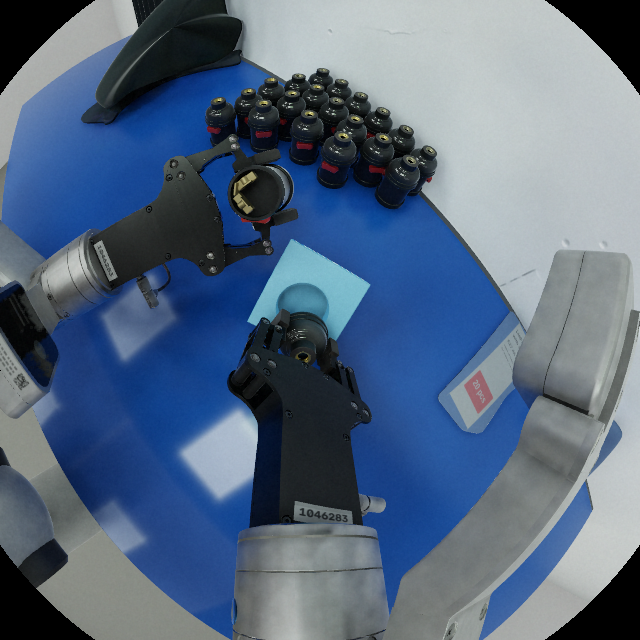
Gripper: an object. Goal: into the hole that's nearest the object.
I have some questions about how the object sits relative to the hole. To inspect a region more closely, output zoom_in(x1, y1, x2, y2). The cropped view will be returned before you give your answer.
zoom_in(250, 230, 420, 400)
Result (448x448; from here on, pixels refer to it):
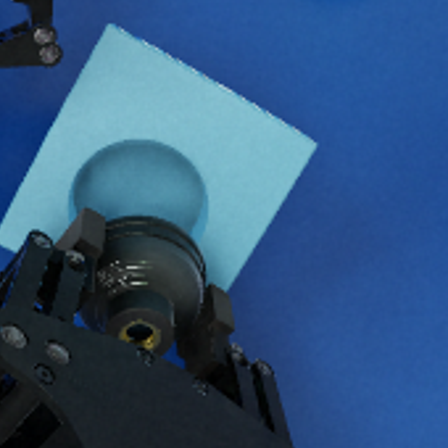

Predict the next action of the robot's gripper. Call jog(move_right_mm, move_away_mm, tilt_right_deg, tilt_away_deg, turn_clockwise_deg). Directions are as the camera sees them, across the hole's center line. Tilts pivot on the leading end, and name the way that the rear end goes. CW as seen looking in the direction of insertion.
jog(-0.3, -18.6, -1, -15, 0)
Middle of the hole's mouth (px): (138, 209)
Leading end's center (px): (138, 272)
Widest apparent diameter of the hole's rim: 141 px
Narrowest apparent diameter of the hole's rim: 136 px
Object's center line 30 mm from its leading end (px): (139, 334)
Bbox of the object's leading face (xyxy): [70, 213, 204, 324]
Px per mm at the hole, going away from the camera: 3.2
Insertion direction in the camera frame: [-0.06, -0.29, 0.96]
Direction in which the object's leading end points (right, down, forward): [-0.06, -0.52, 0.85]

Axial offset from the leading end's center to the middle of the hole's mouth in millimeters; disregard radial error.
Hard to tell when looking along the axis: roughly 2 to 25 mm. A side view would settle it.
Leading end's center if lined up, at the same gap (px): (138, 213)
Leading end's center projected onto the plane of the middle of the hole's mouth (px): (138, 266)
